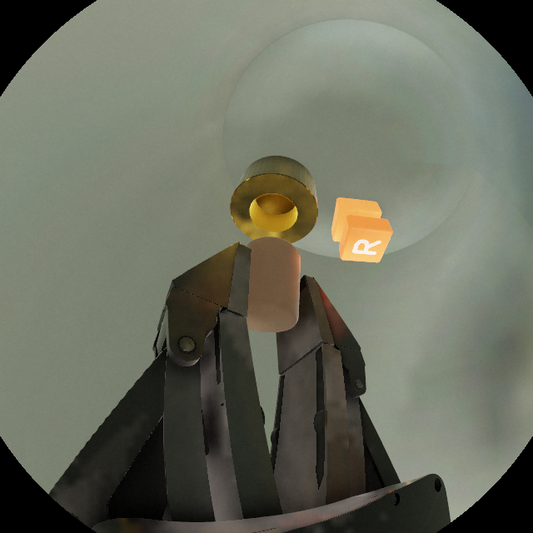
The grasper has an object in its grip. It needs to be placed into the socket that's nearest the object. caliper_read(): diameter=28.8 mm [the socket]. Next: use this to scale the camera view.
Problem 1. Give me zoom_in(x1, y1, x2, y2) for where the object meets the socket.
zoom_in(180, 170, 380, 370)
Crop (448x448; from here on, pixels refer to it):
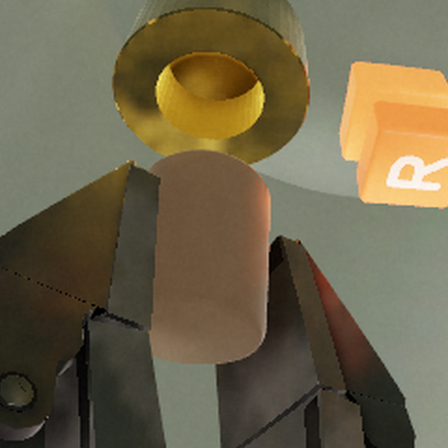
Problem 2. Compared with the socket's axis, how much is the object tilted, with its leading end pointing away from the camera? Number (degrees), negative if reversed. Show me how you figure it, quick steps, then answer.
If it were straight, the object would be seen about 47° from end-on
It's seen about 48° from end-on
Its rear end leans 48 - 47 = 1° away from the camera, so its leading end points towards the camera
Final answer: -1
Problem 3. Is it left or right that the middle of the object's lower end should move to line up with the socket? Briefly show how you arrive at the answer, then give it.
Leading end at (205, 193), socket at (209, 98)
Gap along the axis ≈ 34.7 mm
Pushed straight in, it lands at (219, 99)
Its miss has a component of 10.0 px right
Scale that way ≈ 3.76 px/mm
Offset = 10.0 / 3.76 = 2.7 mm
Final answer: Left
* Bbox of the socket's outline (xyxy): [156, 51, 263, 139]
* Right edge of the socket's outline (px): (262, 107)
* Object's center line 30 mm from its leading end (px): (187, 317)
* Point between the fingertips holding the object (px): (189, 256)
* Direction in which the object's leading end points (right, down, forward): [0.12, -0.76, 0.64]
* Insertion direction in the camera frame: [0.13, -0.75, 0.64]
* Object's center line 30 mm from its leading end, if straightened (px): (186, 316)
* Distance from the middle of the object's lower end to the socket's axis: 2.7 mm
